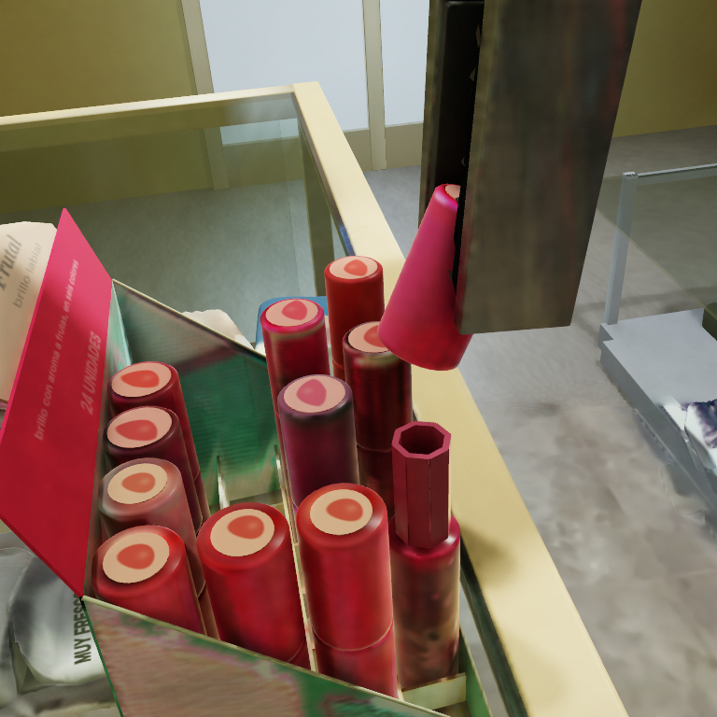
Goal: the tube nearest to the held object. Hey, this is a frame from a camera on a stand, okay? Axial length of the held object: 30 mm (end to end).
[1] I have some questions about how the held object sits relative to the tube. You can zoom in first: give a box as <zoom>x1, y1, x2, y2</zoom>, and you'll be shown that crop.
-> <zoom>290, 220, 600, 530</zoom>
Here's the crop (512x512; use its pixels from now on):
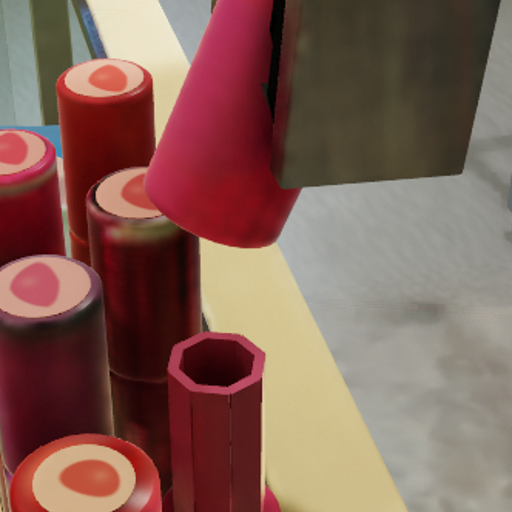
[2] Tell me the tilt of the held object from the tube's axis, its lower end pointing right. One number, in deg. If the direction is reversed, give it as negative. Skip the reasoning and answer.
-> -23
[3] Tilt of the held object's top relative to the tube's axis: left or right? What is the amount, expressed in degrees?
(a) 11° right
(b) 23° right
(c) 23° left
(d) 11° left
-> b
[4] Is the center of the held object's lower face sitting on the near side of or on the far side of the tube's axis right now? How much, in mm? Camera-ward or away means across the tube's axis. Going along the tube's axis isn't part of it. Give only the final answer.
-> near side, 3 mm
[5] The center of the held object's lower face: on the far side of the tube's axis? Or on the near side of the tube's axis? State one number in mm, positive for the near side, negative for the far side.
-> 3
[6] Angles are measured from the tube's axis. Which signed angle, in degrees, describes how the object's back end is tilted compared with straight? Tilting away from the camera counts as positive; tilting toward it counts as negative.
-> +7°
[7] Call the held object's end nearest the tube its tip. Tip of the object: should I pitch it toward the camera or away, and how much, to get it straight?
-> Away, 7°
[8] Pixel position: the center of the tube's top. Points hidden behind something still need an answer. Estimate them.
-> [216, 361]
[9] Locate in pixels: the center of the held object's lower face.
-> [210, 209]
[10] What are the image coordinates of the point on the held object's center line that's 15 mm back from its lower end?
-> [261, 96]
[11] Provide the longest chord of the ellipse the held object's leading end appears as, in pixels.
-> 147 px
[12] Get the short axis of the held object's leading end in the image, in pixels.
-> 60 px
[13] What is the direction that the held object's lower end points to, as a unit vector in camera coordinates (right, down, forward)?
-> [-0.34, 0.83, 0.45]
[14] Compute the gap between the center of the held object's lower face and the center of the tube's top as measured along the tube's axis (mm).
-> 25 mm
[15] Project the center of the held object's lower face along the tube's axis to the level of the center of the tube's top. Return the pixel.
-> [214, 374]
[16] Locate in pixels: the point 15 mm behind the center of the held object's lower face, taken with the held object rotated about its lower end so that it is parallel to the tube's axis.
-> [207, 94]
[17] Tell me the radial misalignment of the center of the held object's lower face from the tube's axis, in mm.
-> 3 mm
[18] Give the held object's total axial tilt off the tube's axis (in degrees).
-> 24°
